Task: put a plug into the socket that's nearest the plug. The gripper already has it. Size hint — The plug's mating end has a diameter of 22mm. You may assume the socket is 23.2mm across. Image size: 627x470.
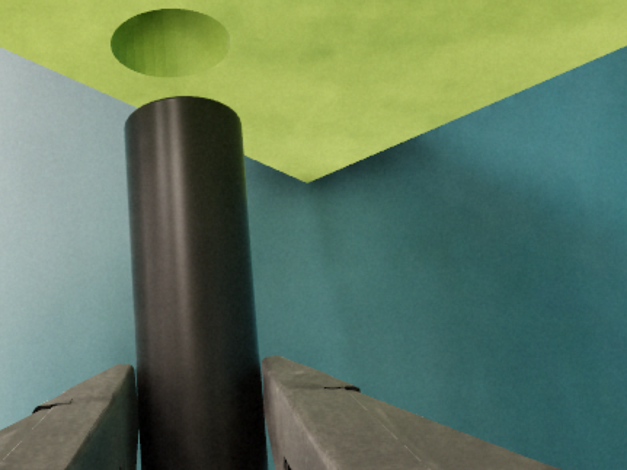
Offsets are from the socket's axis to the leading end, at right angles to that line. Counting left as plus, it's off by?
-1.2 mm
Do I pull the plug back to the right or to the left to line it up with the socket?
left
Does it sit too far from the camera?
No.
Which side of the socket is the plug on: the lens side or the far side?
the lens side
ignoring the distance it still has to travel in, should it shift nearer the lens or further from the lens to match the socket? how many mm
further from the lens, 3.3 mm
